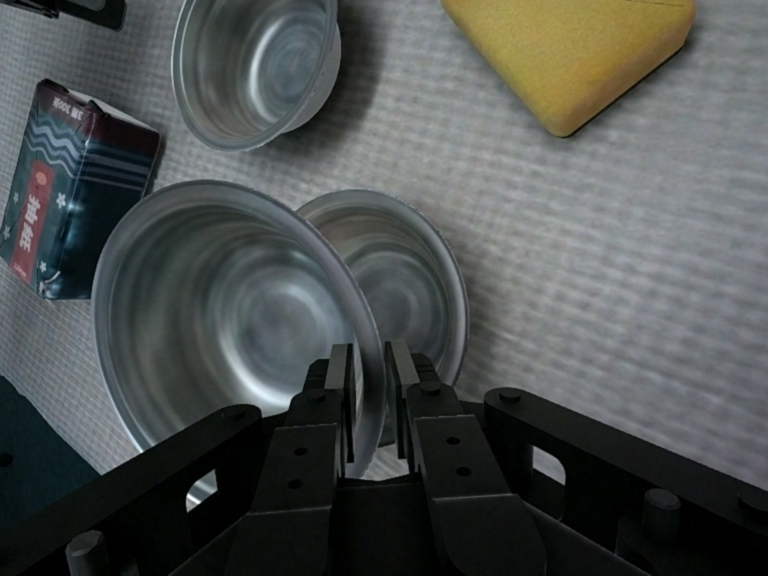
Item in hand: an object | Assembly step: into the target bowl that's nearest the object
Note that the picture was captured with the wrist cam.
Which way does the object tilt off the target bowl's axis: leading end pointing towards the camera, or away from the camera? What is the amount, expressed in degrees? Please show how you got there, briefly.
Leading end at (286, 329)
30 mm back along its center line: (245, 350)
If it were straight, that would be at (236, 335)
The difference has a component of 5.2 px towards the camera
At about 1.8 px/mm, that's 5.2 / 1.8 = 2.9 mm
Its tail end leans asin(2.9 / 30) = 6° that way, so its leading end points away from the camera
=> away, 6 deg
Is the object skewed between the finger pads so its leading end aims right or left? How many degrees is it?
right, 25 deg
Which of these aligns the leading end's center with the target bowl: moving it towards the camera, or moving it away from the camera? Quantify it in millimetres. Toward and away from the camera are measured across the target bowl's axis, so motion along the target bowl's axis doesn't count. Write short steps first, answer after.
Leading end at (286, 329), target bowl at (344, 318)
Gap along the axis ≈ 34.6 mm
Pushed straight in, it lands at (330, 325)
Its miss has a component of 14.9 px away from the camera
Scale that way ≈ 1.58 px/mm
Offset = 14.9 / 1.58 = 9.4 mm
=> towards, 9.4 mm
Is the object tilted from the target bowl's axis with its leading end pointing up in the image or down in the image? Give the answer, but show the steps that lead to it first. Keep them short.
Leading end at (286, 329)
30 mm back along its center line: (245, 350)
If it were straight, that would be at (236, 335)
The difference has a component of 16.2 px down in the image
At about 2.49 px/mm, that's 16.2 / 2.49 = 6.5 mm
Its tail end leans asin(6.5 / 30) = 13° that way, so its leading end points up in the image
=> up
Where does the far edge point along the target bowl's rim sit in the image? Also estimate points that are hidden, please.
(259, 326)
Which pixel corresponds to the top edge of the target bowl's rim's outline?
(334, 204)
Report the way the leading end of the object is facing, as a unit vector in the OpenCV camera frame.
[0.37, -0.20, 0.91]
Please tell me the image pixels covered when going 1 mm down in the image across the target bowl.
1.9
